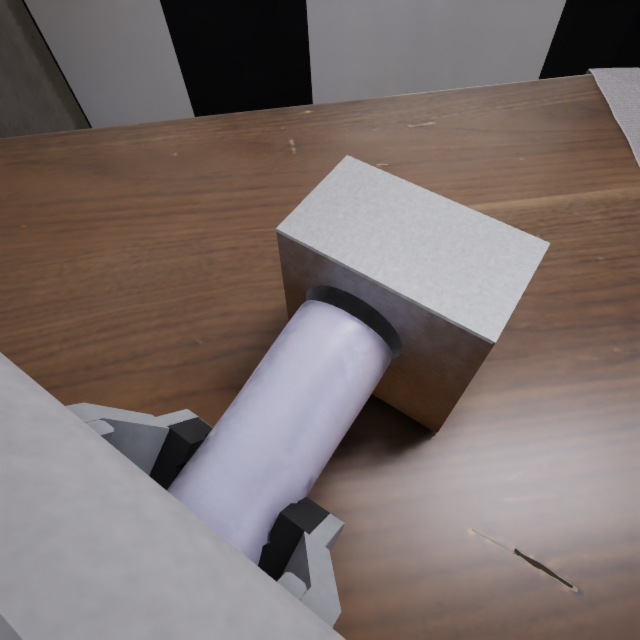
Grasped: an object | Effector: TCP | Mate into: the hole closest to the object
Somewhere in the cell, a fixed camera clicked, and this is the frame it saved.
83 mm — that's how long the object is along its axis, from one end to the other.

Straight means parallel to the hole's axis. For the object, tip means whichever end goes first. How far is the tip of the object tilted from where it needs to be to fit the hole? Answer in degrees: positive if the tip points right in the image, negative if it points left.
-3°

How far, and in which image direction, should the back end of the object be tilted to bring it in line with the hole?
3° to the left

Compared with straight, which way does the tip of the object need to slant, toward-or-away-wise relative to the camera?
Away from the camera

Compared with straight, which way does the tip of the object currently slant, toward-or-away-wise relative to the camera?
Toward the camera

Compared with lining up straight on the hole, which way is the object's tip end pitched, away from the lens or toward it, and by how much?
Toward the lens, 8°
